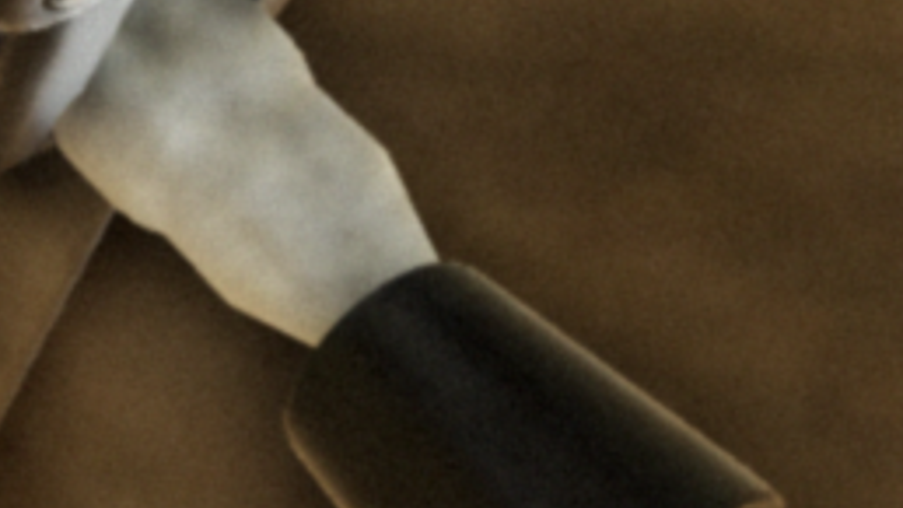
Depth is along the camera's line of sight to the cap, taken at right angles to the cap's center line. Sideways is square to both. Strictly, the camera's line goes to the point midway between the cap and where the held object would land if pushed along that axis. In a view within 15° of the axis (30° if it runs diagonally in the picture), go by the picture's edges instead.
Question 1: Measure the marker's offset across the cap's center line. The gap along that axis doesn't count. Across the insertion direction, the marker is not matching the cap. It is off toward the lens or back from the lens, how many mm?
Back from the lens, 4.0 mm.
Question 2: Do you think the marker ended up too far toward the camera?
No
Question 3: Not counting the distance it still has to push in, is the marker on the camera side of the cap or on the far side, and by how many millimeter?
On the far side, 4.0 mm.
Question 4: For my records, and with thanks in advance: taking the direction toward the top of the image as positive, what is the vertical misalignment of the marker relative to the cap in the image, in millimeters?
+2.4 mm
